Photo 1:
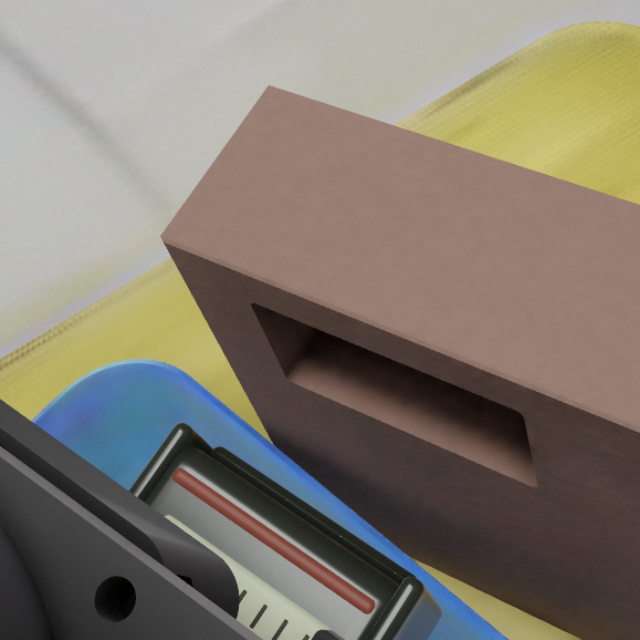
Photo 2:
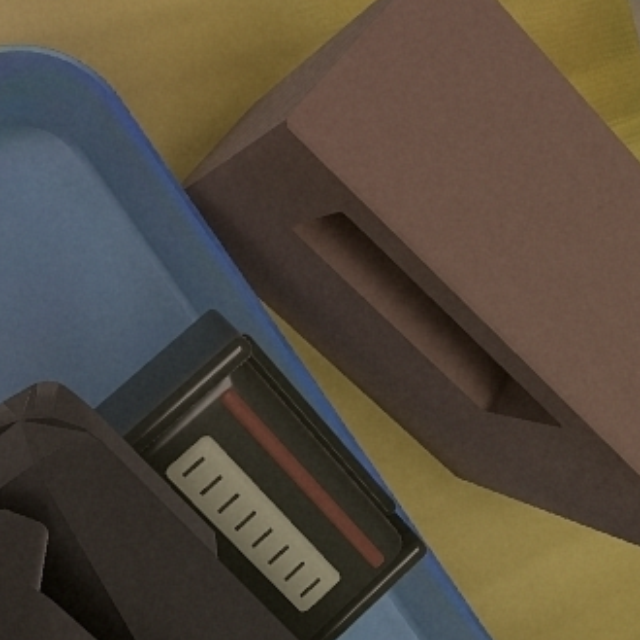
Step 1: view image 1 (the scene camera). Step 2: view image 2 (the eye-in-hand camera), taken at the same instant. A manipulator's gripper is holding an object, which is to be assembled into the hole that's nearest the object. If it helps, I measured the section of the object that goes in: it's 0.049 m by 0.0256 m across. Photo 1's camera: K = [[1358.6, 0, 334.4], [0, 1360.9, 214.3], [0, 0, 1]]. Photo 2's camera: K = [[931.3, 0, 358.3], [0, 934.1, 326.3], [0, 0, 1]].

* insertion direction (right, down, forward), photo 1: [0.50, -0.76, 0.42]
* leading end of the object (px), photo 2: [325, 422]
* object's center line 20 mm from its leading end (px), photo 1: [246, 614]
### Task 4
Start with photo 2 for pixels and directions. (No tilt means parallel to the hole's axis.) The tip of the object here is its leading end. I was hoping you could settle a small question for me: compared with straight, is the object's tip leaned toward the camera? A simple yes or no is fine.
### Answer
Yes
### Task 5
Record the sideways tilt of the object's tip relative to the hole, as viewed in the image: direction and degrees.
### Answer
Right, 9°
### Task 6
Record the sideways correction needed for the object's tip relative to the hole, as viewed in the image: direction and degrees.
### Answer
Left, 9°
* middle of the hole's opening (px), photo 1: [393, 395]
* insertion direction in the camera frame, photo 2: [0.62, -0.76, 0.22]
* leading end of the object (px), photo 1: [316, 509]
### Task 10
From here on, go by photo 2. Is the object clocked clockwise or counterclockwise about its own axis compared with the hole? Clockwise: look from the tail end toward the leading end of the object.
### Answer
clockwise
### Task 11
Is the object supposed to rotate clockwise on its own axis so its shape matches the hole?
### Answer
no
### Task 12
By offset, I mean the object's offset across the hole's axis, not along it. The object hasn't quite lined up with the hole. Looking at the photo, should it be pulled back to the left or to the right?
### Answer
It should be pulled back to the right.
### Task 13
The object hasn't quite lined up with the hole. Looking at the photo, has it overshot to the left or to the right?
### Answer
It has overshot to the left.
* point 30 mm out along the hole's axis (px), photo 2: [311, 462]
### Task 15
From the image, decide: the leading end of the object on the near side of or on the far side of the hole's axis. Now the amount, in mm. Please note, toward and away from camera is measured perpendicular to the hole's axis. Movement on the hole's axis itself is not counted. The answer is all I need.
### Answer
far side, 0.5 mm
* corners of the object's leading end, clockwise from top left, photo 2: [218, 302], [249, 331], [435, 546], [383, 491]
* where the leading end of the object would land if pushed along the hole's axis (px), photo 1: [384, 394]
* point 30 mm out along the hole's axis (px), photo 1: [305, 546]
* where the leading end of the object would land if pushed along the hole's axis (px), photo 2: [410, 315]
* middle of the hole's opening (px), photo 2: [421, 323]
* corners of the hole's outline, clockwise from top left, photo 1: [248, 300], [523, 413], [538, 489], [287, 380]
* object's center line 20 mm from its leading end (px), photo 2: [233, 504]
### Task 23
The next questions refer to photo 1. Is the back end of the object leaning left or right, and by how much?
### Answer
Left, 3°
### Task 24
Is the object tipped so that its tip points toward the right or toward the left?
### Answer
Its tip points toward the right.
